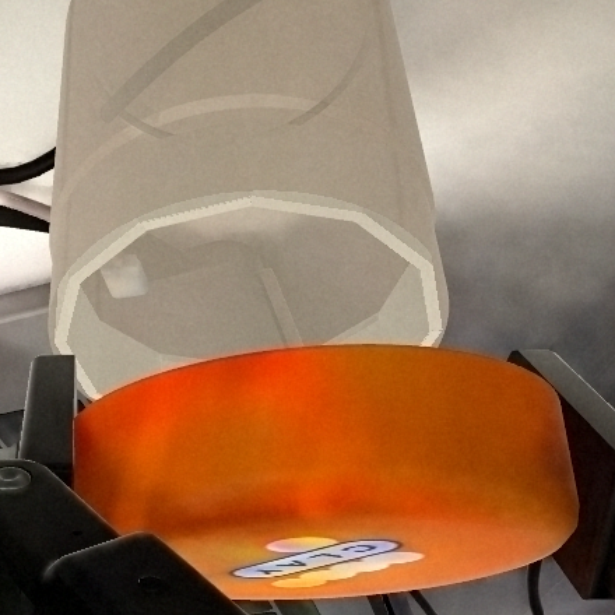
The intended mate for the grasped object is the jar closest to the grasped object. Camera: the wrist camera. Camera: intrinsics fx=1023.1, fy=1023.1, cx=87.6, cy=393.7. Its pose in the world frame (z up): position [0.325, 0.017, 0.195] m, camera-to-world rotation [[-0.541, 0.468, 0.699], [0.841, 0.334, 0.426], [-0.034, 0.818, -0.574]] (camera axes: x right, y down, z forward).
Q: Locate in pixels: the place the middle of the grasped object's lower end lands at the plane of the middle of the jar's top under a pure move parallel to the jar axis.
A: [288, 313]

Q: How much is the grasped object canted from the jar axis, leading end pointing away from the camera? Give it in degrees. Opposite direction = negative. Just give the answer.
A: -15

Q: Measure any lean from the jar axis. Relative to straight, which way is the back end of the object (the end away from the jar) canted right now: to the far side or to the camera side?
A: Far side

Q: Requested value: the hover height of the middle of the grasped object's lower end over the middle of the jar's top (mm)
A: 24

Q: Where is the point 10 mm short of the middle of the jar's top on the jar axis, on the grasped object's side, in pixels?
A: [247, 384]

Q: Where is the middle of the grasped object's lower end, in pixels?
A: [301, 436]

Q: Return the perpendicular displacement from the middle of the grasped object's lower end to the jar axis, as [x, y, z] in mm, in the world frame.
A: [8.9, -2.1, 0.0]

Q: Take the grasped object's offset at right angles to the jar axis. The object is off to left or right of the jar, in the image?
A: Right

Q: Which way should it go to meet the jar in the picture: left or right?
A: Left

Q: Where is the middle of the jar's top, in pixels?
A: [244, 336]

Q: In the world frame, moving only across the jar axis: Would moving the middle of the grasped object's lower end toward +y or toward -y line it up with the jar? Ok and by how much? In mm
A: 2 mm -y

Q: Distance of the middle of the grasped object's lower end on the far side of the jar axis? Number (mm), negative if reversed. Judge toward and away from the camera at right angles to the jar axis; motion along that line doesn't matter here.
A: -5

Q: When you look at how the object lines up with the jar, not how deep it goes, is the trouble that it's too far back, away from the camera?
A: No

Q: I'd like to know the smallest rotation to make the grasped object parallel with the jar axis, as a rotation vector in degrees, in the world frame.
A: [10, -11, 0]
